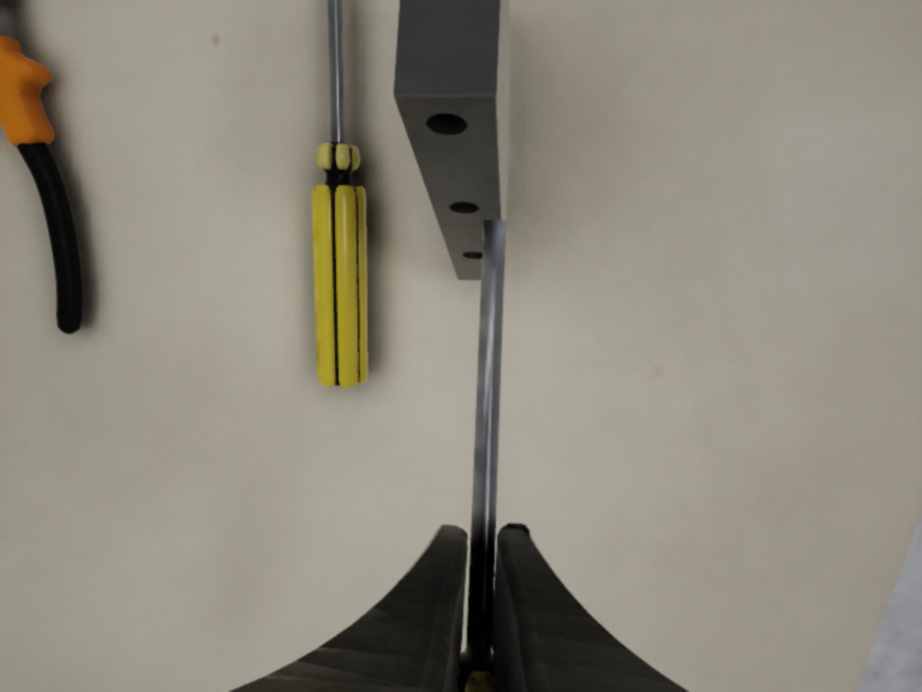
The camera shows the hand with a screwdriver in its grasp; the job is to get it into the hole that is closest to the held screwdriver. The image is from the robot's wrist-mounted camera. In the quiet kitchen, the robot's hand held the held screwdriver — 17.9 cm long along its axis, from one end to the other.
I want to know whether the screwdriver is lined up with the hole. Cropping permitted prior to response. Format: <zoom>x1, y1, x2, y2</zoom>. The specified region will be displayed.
<zoom>410, 150, 620, 360</zoom>
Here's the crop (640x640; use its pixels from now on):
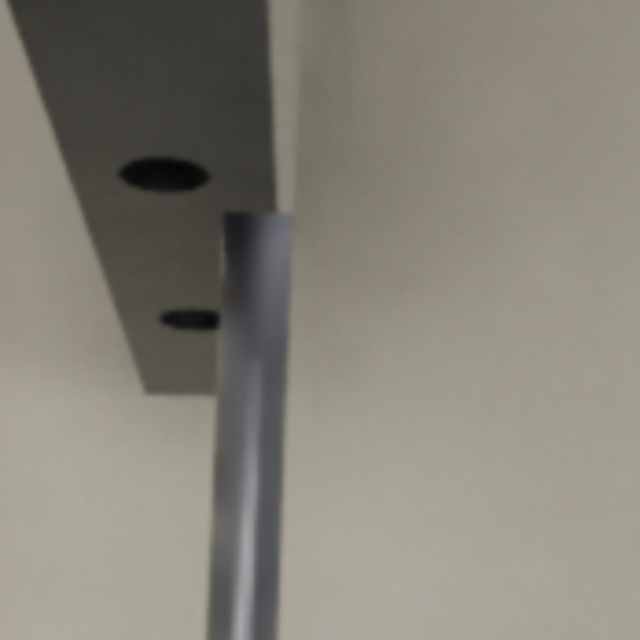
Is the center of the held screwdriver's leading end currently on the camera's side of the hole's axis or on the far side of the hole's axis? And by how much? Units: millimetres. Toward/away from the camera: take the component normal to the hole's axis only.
camera's side, 0.4 mm
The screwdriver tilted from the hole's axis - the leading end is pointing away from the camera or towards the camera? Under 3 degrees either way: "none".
none
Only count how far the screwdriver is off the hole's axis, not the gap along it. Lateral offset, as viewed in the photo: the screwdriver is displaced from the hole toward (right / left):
Right
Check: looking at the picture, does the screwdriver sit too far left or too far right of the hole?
Too far right
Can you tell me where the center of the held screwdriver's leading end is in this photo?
(257, 215)
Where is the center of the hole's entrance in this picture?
(164, 175)
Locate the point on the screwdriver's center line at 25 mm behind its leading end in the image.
(245, 551)
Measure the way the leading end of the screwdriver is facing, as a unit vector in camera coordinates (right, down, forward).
[0.04, -0.99, 0.16]
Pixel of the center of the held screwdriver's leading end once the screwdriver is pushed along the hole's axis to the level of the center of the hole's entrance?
(259, 177)
